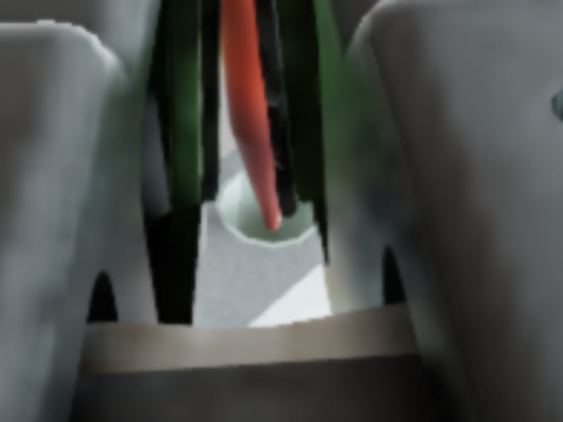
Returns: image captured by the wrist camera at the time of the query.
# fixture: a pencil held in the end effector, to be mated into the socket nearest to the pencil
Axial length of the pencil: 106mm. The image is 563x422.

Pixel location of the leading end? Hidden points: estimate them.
(272, 227)
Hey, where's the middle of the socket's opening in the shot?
(269, 205)
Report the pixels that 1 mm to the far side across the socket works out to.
6.4
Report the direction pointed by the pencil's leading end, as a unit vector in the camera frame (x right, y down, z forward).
[0.08, 0.75, 0.66]
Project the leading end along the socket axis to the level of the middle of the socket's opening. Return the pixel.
(271, 234)
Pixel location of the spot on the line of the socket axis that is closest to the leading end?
(270, 198)
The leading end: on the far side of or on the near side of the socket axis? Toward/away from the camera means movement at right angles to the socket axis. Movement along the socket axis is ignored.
Near side
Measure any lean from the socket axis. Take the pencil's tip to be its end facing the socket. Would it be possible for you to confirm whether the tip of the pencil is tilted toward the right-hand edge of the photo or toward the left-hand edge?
It is tilted toward the right-hand edge.
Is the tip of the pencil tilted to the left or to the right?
The tip is tilted to the right.
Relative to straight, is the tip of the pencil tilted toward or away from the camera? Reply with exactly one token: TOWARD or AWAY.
AWAY
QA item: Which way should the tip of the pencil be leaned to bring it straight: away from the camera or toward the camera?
The tip should be leaned 4° toward the camera.
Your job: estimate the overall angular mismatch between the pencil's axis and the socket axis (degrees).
9 degrees
